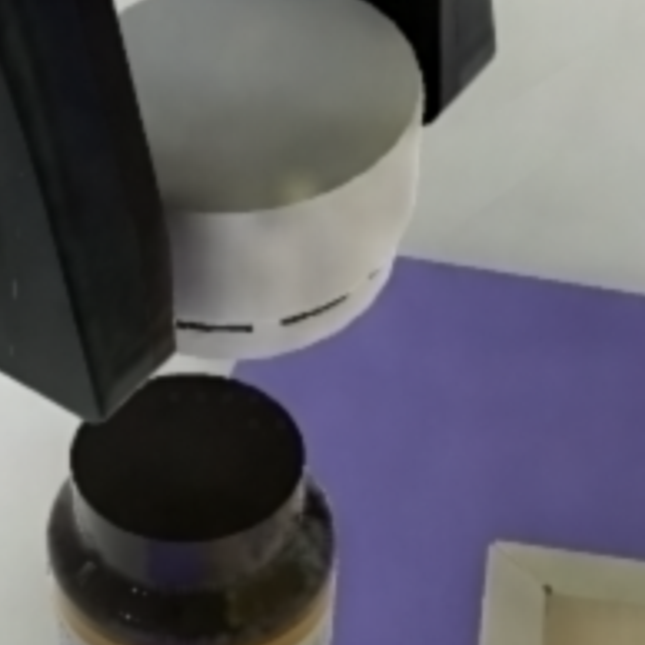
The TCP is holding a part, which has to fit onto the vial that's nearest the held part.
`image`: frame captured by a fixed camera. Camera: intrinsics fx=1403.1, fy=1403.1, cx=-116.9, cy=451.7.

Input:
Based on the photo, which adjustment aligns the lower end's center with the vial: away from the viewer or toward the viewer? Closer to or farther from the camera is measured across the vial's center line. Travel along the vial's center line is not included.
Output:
away

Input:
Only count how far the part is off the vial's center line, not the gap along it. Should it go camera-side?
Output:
No.

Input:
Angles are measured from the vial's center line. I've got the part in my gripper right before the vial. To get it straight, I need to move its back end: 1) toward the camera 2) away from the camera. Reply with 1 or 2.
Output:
2

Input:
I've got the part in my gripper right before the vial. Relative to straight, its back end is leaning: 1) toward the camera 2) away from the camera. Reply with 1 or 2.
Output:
1

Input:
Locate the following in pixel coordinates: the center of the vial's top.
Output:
[185, 452]

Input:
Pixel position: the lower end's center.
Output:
[233, 241]

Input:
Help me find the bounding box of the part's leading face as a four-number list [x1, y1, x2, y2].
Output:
[78, 134, 396, 361]

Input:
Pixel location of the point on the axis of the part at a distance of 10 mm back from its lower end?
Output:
[233, 128]

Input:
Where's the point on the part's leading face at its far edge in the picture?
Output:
[228, 134]

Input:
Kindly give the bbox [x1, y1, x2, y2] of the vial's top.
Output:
[69, 372, 305, 541]

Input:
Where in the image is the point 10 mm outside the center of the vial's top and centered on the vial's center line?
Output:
[180, 360]

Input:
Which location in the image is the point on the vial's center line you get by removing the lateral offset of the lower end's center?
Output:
[175, 235]

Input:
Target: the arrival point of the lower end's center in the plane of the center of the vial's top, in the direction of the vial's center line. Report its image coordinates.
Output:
[235, 460]
